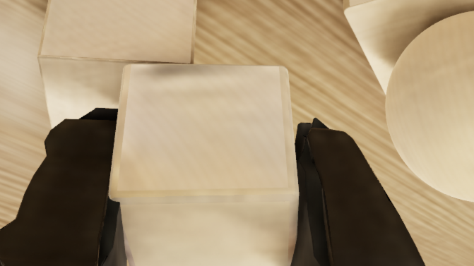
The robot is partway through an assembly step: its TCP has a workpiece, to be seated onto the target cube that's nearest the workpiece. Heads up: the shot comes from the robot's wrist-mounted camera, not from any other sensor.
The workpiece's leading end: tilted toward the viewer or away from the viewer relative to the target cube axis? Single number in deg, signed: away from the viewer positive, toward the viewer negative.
7

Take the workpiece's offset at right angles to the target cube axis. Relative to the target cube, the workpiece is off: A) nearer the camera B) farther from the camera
A

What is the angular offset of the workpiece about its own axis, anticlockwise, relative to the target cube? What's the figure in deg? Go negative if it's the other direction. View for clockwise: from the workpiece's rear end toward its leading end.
7

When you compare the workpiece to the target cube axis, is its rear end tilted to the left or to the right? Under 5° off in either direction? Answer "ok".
ok

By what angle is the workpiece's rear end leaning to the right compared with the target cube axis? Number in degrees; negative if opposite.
-1

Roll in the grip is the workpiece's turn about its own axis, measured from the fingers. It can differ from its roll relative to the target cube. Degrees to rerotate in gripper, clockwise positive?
+5°
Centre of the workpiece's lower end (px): (210, 114)
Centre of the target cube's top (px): (117, 101)
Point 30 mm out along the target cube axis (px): (104, 234)
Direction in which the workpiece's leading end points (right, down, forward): [-0.01, -0.75, 0.66]
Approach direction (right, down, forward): [-0.01, -0.82, 0.57]

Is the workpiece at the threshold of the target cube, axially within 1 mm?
No
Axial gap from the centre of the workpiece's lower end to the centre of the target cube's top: 6.7 mm
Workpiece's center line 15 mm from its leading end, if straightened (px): (210, 181)
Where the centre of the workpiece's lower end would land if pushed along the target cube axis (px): (210, 86)
